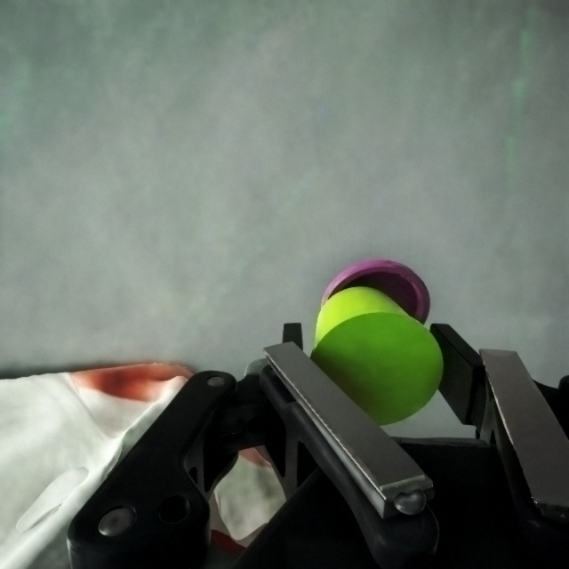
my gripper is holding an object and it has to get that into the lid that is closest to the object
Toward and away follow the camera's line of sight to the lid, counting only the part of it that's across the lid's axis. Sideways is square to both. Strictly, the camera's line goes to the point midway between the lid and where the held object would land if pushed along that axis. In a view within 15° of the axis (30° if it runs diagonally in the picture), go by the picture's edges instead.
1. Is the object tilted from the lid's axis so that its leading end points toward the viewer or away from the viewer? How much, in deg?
away, 9°
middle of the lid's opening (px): (376, 311)
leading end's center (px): (357, 322)
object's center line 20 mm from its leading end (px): (366, 340)
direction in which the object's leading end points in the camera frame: [0.00, -0.28, 0.96]
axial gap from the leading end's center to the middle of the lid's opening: 3 mm
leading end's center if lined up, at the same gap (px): (378, 315)
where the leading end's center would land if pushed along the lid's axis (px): (356, 318)
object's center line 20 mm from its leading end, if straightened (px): (367, 346)
